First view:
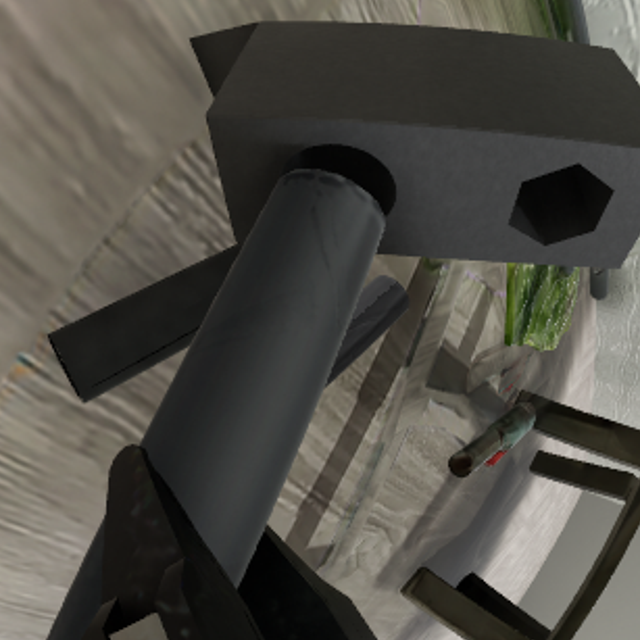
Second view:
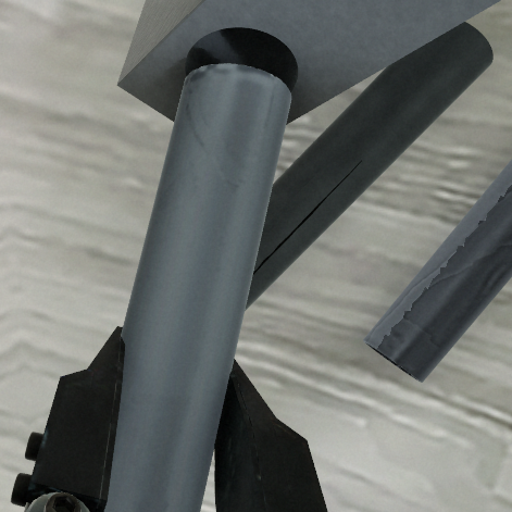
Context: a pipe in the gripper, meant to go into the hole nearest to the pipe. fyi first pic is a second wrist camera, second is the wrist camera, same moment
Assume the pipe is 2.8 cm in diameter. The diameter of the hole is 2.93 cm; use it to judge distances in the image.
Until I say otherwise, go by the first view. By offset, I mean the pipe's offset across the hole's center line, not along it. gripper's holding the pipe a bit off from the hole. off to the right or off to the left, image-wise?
to the left

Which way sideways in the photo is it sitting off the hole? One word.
left

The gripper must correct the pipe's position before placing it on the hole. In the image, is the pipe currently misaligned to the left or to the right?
To the left

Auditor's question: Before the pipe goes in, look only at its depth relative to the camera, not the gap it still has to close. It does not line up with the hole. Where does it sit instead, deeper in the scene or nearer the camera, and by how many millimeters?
Deeper in the scene, 1.3 mm

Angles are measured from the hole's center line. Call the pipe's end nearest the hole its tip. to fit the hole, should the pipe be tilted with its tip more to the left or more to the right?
left

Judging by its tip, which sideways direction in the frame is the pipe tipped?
Right

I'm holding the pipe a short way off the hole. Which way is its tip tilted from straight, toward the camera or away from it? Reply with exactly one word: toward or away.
toward

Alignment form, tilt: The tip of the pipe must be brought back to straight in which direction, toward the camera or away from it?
The tip must be brought back 10° away from the camera.

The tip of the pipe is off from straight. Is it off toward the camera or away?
toward
